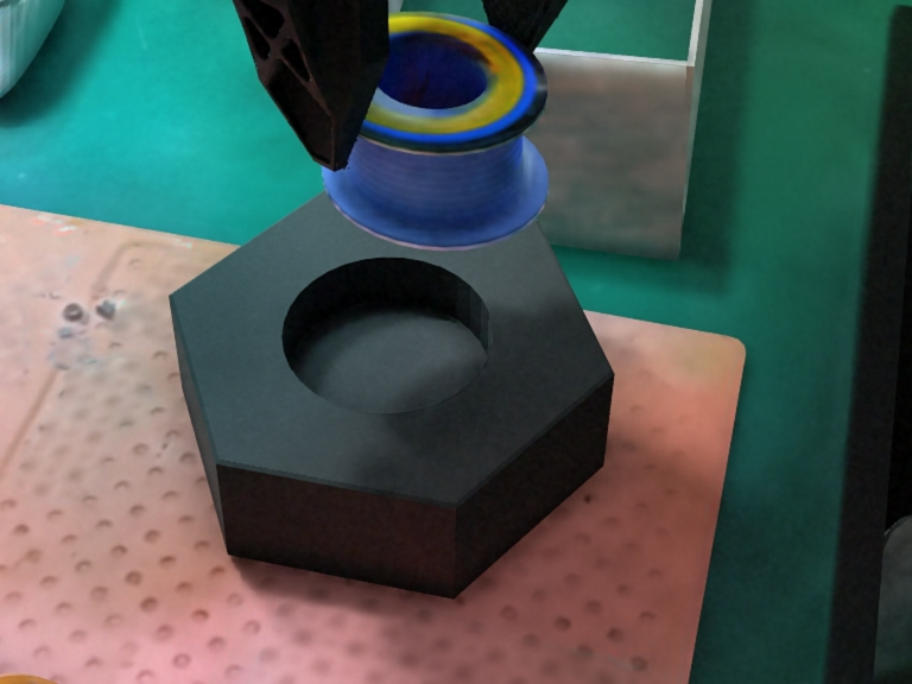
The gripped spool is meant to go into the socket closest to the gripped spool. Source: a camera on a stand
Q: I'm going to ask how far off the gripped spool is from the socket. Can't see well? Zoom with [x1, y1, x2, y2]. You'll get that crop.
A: [270, 0, 760, 490]
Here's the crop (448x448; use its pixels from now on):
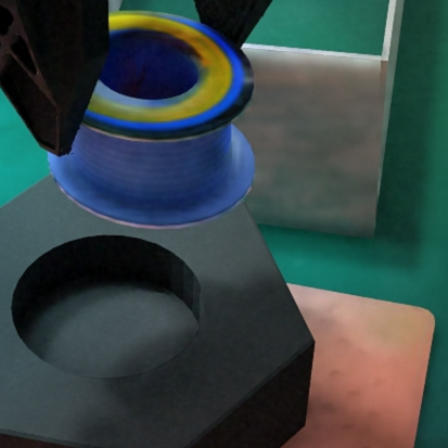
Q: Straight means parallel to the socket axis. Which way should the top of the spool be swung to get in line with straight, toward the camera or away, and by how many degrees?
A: Toward the camera, 5°
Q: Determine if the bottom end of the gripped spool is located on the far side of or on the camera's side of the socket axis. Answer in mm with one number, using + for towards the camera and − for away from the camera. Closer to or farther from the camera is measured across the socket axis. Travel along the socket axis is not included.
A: +1.6
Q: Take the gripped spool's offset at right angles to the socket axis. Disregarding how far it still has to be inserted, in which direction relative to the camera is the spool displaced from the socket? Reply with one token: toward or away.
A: toward
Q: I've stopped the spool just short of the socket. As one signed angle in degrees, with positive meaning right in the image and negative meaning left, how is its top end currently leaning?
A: 4°
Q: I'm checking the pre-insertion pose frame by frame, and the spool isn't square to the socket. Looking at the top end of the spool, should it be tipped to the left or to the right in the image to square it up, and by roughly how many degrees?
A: To the left, about 4°
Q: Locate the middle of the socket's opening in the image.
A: [107, 303]
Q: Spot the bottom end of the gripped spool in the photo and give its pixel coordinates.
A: [151, 162]
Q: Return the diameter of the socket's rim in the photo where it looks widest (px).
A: 192
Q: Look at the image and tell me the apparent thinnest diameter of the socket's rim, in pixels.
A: 142
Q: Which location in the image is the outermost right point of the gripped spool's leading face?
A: [256, 168]
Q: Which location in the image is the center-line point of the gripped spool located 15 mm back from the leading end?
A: [157, 101]
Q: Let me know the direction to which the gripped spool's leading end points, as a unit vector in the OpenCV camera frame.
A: [-0.09, 0.74, 0.66]
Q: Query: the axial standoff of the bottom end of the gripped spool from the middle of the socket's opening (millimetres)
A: 43.8
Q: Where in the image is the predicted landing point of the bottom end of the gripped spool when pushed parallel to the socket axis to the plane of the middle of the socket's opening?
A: [150, 308]
